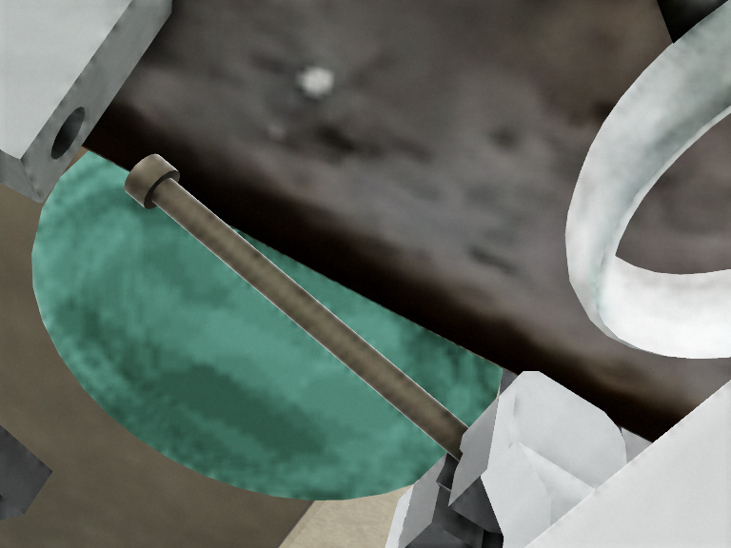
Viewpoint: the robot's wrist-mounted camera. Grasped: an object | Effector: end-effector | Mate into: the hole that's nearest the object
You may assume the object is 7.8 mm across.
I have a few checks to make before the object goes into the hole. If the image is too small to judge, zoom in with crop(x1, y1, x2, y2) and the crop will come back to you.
crop(0, 0, 360, 360)
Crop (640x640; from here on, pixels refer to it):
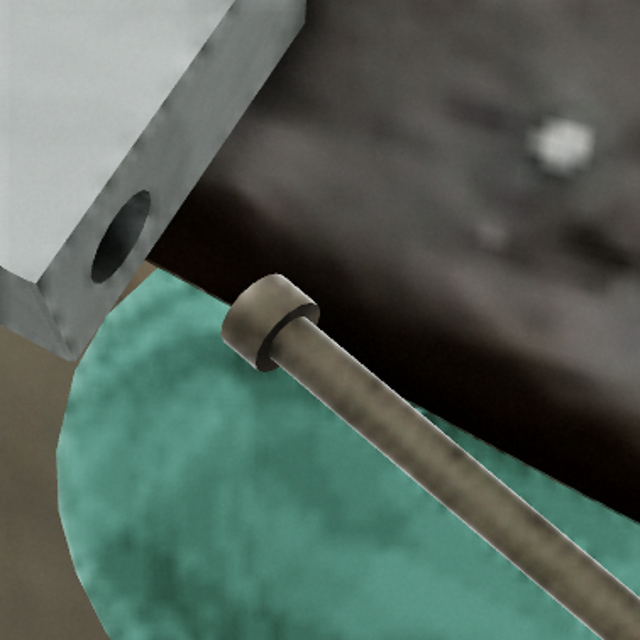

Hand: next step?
Swing the object's rear end 11° up in the image and 14° away from the camera, pivoting on its leading end. Move the object 9.1 mm toward the camera. Then guide it straight in.

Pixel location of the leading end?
(253, 308)

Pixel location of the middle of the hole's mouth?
(121, 237)

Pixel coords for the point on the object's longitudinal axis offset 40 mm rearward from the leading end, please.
(592, 594)

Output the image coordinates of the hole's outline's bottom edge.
(94, 284)

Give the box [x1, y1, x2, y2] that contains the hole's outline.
[91, 190, 150, 283]

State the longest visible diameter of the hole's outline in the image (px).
107 px

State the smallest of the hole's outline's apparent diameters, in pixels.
32 px

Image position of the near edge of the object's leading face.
(237, 297)

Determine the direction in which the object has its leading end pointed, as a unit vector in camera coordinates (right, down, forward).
[-0.77, -0.63, 0.12]

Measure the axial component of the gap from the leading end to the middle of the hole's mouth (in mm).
10.3 mm

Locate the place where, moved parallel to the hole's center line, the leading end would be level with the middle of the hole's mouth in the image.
(148, 250)
